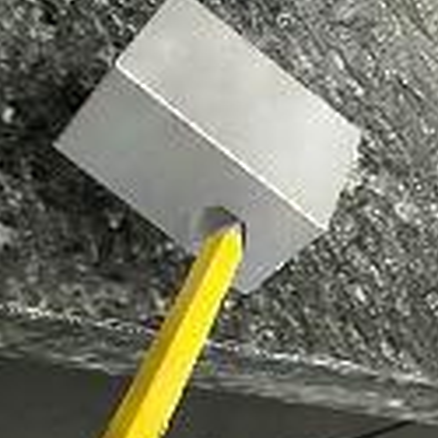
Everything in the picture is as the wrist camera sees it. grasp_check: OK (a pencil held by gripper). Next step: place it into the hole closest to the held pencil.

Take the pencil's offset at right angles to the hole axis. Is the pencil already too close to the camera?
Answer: Yes
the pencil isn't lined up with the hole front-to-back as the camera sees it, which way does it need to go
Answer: back, away from the camera
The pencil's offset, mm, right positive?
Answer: 2.7 mm
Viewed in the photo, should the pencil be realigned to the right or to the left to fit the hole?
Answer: Left
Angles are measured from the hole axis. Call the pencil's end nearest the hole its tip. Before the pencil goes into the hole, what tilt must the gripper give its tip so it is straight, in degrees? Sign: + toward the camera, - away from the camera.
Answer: +10°
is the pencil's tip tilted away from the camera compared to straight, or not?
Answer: yes
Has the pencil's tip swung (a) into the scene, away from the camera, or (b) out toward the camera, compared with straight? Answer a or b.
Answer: a
